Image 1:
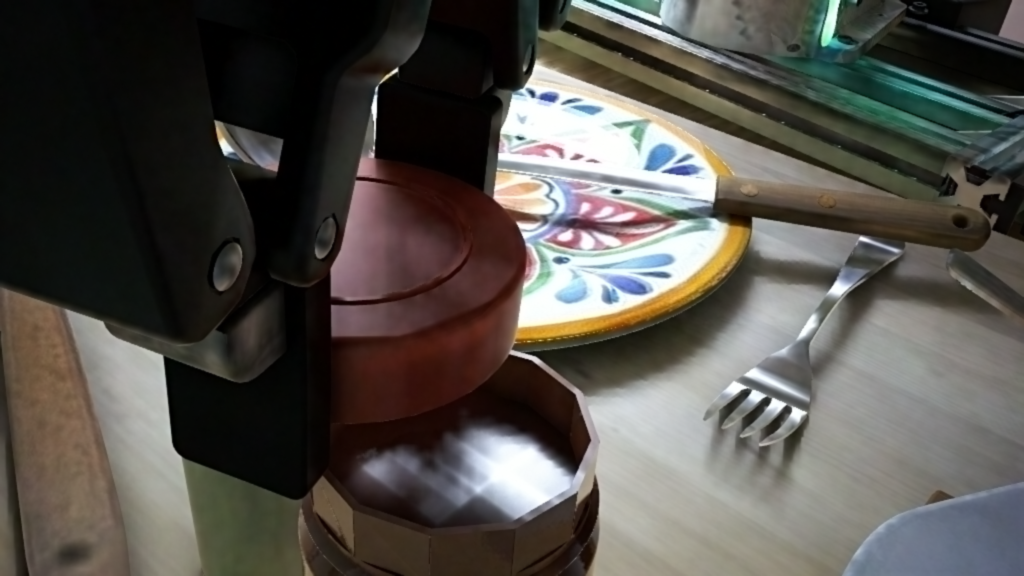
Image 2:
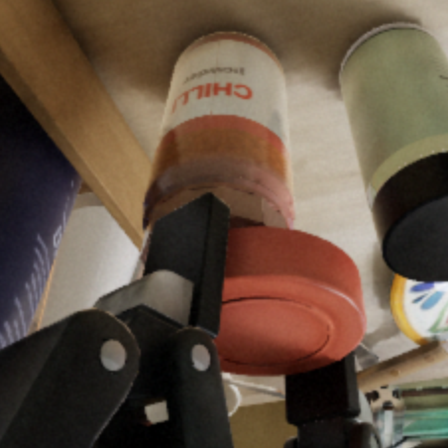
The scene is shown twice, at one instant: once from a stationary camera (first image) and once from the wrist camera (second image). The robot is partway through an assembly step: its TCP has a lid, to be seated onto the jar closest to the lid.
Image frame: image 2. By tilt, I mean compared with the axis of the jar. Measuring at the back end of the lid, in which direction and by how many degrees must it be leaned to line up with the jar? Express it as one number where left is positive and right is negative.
-2°
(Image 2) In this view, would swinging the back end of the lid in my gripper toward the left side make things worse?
Yes
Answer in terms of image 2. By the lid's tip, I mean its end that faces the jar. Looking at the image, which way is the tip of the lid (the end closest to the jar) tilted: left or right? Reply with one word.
right
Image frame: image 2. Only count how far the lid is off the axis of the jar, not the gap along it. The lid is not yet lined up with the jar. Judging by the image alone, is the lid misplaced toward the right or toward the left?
Toward the right
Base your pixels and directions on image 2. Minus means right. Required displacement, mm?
14.5 mm
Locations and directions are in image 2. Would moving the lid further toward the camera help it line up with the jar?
No
